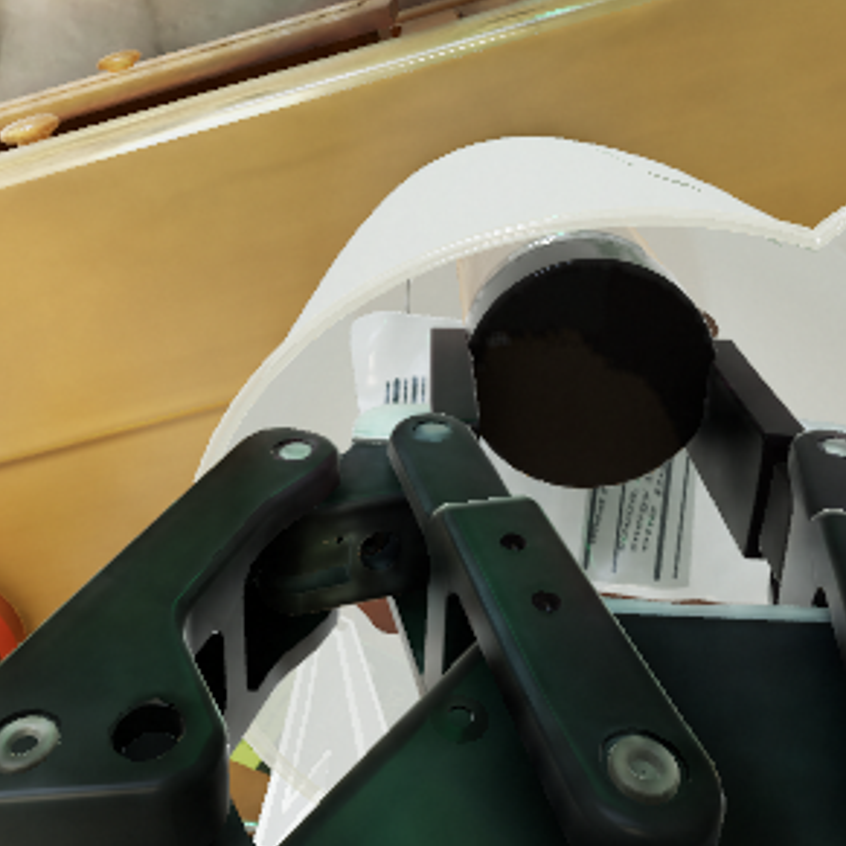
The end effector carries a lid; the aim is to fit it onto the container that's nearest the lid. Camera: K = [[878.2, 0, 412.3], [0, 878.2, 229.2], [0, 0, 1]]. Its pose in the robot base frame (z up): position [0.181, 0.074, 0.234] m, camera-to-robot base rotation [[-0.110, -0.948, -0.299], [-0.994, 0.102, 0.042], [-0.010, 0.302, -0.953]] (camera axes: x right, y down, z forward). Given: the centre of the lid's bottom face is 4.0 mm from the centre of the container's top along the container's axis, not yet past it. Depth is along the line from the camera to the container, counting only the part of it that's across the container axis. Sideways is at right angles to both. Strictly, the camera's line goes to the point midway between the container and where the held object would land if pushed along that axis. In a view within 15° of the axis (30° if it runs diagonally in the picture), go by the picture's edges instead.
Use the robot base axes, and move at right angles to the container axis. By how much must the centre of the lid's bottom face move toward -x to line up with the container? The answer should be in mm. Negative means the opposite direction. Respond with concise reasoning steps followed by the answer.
Move to the right ≈ 0.5 mm, along [0.28, -0.96, 0.00]
Move further from the camera ≈ -0.5 mm, along [-0.96, -0.28, 0.00]
x: 0.5 × 0.28 + -0.5 × -0.96 = 0.6 mm
=> -0.6
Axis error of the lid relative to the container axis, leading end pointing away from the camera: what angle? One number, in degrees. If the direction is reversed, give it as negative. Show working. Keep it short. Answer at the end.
If it were straight, the lid would be seen about 27° from end-on
It's seen about 26° from end-on
Its back end leans 27 - 26 = 1° nearer to the camera, so its leading end points further from the camera
=> 1
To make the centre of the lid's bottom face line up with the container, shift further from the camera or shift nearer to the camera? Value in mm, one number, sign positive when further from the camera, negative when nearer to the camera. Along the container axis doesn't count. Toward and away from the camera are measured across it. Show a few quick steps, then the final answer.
Leading end at [578, 350], container at [577, 338]
Gap along the axis ≈ 4.0 mm
Pushed straight on, it lands at [575, 341]
Its miss has a component of 2.1 px further from the camera
Scale that way ≈ 4.72 px/mm
Offset = 2.1 / 4.72 = 0.4 mm
=> -0.4
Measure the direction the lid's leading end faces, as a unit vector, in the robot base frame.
[-0.02, -0.01, -1.00]
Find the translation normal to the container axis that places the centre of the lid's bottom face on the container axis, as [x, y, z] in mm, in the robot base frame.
[0.6, -0.4, 0.0]
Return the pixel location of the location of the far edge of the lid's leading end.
[617, 448]
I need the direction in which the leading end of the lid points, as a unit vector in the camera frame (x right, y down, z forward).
[0.02, -0.28, 0.96]
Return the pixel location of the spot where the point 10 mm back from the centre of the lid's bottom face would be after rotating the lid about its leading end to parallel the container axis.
[588, 375]
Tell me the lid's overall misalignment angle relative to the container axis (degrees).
1
